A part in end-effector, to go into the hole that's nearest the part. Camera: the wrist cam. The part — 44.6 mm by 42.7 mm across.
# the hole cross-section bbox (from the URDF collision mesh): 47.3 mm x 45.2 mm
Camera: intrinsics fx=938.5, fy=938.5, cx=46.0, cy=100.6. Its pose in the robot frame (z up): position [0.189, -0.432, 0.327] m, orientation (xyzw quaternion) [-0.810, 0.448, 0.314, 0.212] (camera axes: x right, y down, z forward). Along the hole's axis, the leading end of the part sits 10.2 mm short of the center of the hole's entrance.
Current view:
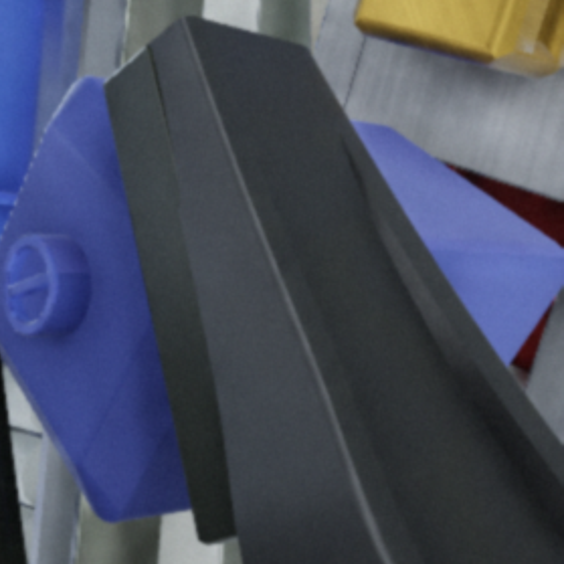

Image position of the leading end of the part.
(402, 289)
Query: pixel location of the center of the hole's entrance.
(412, 287)
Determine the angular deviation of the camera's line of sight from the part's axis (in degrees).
35°
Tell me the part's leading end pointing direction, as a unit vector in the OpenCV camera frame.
[0.82, 0.12, 0.56]
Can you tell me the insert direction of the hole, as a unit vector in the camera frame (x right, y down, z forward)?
[0.70, 0.06, 0.71]
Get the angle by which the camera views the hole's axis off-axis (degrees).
24°
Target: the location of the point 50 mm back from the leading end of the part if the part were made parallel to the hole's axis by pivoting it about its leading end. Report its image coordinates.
(244, 319)
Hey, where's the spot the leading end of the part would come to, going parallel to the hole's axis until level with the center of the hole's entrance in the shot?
(427, 284)
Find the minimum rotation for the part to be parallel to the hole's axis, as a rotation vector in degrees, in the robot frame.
[12, 3, 0]
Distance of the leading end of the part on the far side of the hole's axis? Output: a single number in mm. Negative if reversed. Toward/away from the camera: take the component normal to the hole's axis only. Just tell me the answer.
-2.8
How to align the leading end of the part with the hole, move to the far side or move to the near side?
Far side
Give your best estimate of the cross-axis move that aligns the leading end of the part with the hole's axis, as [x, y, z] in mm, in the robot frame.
[-2.1, 1.9, 0.0]
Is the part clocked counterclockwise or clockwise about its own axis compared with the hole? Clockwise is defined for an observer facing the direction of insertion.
Clockwise
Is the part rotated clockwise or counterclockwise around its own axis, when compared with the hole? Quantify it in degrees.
Clockwise, 14°
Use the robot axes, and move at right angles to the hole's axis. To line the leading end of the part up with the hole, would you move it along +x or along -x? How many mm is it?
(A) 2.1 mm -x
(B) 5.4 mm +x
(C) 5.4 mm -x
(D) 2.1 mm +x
A
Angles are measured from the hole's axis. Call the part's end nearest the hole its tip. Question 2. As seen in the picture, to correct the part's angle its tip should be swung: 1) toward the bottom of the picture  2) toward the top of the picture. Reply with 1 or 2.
2
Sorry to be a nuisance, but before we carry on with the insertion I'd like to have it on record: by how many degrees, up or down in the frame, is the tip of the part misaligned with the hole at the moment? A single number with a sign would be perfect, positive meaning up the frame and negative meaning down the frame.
-7°
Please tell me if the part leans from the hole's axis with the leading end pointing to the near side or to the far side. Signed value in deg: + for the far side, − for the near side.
-10
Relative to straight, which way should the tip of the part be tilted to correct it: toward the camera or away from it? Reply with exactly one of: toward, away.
away
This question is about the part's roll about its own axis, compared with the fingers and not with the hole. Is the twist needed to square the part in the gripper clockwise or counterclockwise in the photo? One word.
clockwise
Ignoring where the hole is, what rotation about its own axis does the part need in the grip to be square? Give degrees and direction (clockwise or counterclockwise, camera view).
32° clockwise
